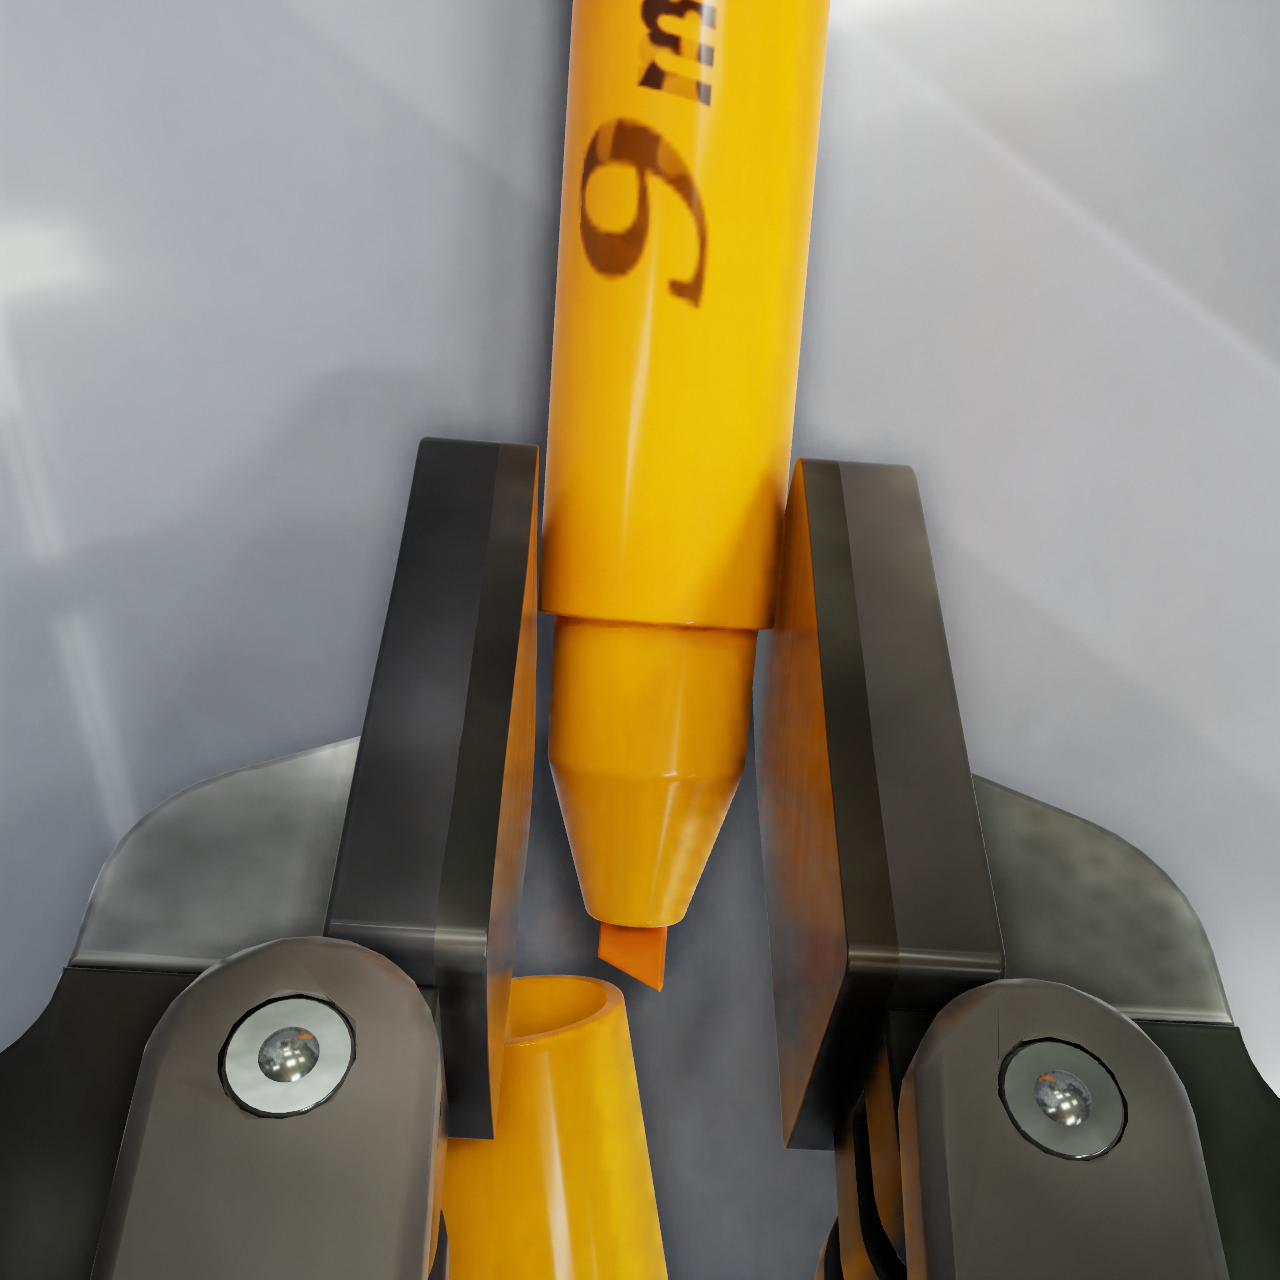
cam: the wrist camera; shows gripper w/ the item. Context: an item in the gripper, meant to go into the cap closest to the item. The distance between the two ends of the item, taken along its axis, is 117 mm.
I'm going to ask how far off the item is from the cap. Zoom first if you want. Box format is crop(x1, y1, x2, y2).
crop(250, 550, 980, 1280)
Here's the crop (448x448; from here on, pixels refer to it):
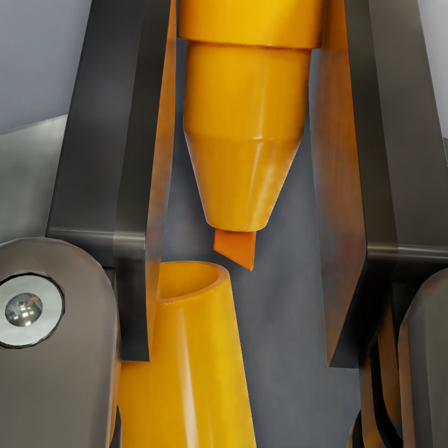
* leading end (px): (237, 267)
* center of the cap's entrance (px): (162, 280)
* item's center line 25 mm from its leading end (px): (253, 52)
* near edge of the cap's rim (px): (161, 299)
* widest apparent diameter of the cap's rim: 116 px
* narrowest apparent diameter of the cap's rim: 35 px
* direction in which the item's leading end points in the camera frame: [-0.07, 1.00, 0.05]
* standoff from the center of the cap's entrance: 1.5 mm
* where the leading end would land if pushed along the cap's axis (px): (239, 280)
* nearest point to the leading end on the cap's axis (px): (161, 268)

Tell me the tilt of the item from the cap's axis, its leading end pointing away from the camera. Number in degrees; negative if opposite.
1

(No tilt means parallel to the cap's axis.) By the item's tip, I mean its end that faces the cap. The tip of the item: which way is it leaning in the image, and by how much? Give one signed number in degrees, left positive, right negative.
10°

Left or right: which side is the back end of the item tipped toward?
Right

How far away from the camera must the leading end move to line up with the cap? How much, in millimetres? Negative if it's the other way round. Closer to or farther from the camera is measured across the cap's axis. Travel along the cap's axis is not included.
3.5

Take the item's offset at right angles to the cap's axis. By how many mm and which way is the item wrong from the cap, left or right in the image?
8.9 mm right

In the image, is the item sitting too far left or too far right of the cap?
Right
